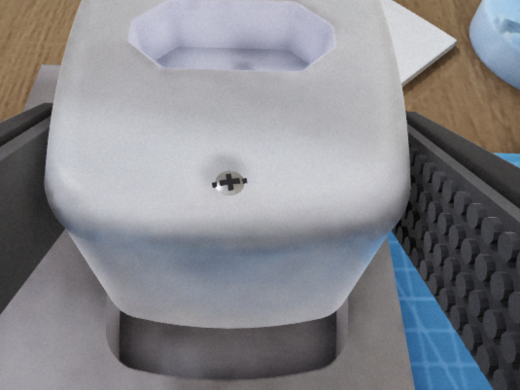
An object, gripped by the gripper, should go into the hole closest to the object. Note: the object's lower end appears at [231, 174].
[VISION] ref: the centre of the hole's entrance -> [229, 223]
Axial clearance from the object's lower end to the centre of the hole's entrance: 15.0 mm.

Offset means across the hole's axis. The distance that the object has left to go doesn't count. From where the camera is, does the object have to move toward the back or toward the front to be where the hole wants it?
front
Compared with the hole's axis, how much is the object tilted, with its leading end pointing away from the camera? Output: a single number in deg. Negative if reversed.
+4
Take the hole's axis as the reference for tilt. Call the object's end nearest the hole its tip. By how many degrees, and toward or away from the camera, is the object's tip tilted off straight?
4 degrees, away from the camera.
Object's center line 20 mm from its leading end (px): [232, 126]
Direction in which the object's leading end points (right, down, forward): [-0.04, 0.58, 0.82]
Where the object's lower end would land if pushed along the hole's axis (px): [231, 206]
